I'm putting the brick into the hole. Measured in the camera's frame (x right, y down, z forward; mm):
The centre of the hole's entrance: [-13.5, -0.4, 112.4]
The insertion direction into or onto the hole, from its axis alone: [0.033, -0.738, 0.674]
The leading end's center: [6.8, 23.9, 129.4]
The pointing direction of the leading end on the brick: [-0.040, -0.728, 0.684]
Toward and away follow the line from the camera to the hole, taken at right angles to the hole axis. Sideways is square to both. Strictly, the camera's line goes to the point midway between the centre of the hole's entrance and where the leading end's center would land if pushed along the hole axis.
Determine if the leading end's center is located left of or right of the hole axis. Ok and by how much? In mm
right, 22.1 mm
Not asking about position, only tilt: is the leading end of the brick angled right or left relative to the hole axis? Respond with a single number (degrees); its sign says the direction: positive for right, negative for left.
-4
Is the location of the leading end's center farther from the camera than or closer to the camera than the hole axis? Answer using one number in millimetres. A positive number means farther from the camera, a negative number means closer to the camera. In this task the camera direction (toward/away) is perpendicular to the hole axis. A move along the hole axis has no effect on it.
+27.7
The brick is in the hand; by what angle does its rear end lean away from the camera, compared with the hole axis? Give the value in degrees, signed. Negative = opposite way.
-1
